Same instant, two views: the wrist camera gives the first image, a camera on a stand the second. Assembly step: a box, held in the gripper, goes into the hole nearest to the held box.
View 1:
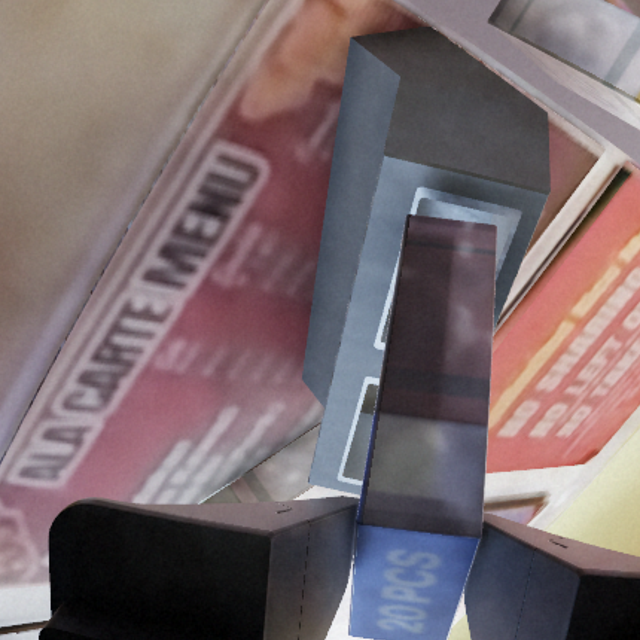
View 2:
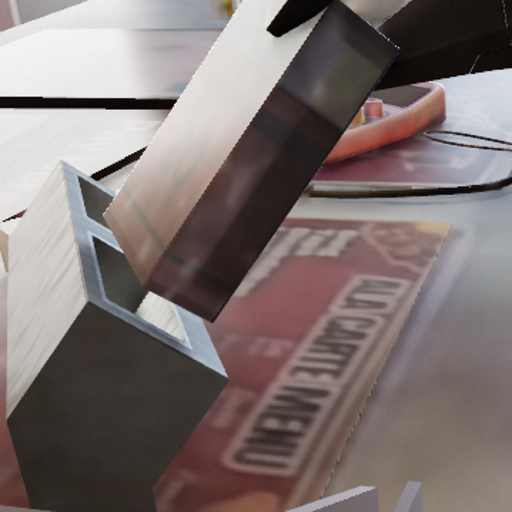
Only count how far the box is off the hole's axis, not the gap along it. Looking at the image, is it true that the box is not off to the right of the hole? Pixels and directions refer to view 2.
No
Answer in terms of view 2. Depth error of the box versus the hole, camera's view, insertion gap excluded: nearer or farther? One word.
nearer
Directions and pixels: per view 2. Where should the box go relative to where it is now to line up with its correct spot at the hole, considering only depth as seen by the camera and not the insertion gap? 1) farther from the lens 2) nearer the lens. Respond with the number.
1
